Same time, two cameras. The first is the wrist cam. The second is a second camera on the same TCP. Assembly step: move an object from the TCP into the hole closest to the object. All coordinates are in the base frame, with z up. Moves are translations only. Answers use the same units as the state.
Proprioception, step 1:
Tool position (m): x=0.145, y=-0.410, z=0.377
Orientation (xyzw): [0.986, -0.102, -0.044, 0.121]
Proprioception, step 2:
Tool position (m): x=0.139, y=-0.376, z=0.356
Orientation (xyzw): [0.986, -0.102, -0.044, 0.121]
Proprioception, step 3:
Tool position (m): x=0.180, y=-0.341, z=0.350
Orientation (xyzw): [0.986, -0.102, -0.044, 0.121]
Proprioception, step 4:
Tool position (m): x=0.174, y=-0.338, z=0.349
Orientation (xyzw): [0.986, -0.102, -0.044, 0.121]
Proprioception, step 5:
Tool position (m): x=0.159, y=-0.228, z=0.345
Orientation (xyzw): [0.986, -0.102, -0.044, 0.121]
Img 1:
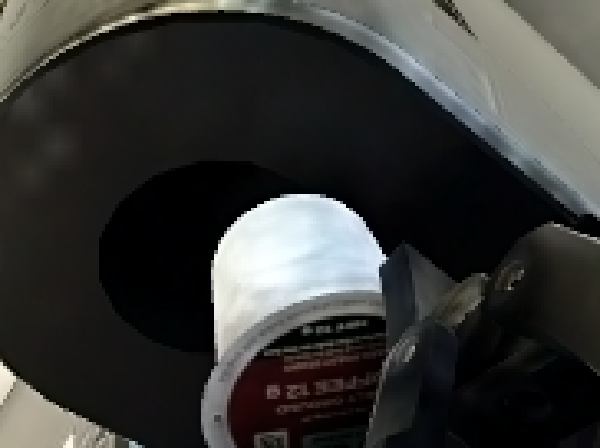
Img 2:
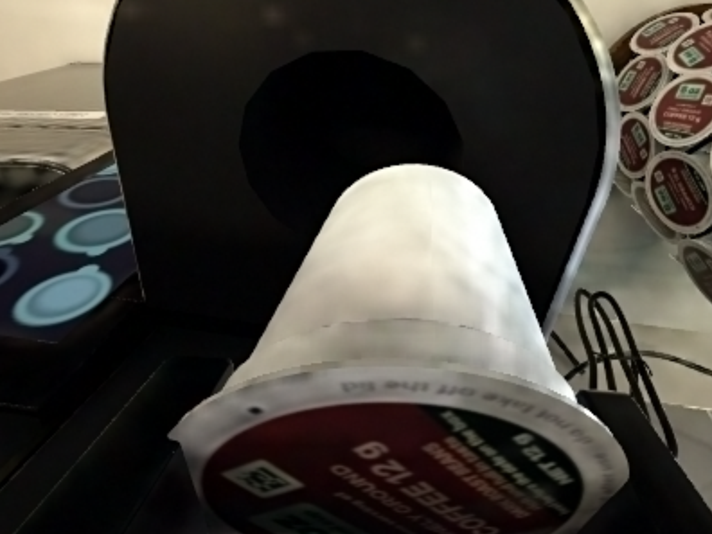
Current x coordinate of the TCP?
0.159

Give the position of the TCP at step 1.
x=0.145, y=-0.410, z=0.377

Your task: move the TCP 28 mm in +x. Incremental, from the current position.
x=0.028, y=0.000, z=0.000
